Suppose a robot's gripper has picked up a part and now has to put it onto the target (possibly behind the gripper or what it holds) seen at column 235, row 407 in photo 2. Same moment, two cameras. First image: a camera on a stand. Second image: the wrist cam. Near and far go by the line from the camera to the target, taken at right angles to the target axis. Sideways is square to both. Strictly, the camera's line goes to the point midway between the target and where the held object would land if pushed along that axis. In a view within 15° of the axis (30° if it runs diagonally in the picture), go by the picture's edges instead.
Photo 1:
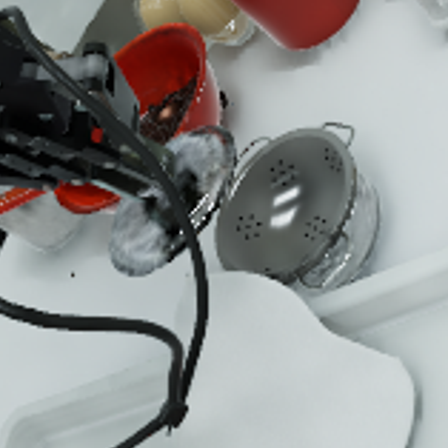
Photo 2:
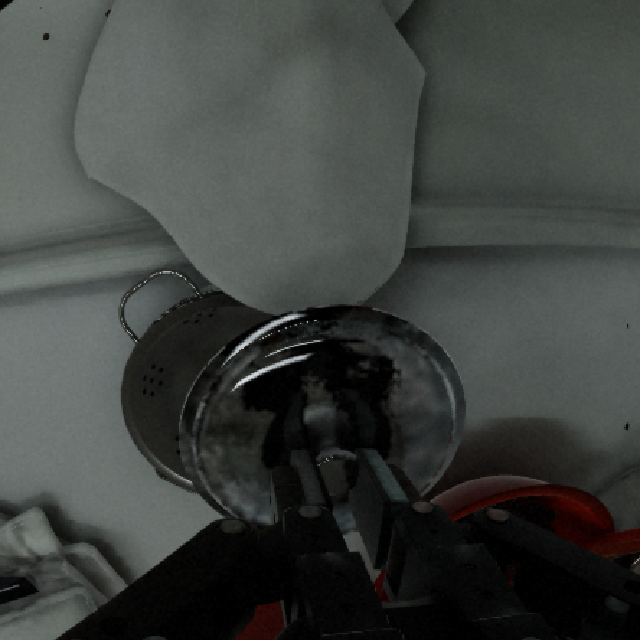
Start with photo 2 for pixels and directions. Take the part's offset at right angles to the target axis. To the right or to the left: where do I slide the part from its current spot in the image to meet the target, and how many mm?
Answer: To the left, 33.1 mm

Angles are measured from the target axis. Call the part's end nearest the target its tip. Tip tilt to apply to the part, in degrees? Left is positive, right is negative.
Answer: -2°

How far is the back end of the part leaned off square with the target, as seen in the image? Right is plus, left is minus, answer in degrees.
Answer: 2°

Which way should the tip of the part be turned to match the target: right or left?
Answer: Right

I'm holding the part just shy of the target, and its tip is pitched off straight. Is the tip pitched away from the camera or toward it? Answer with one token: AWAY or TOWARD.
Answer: TOWARD

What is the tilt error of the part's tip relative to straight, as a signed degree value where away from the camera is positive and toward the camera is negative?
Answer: -6°

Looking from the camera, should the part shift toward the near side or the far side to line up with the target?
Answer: Far side
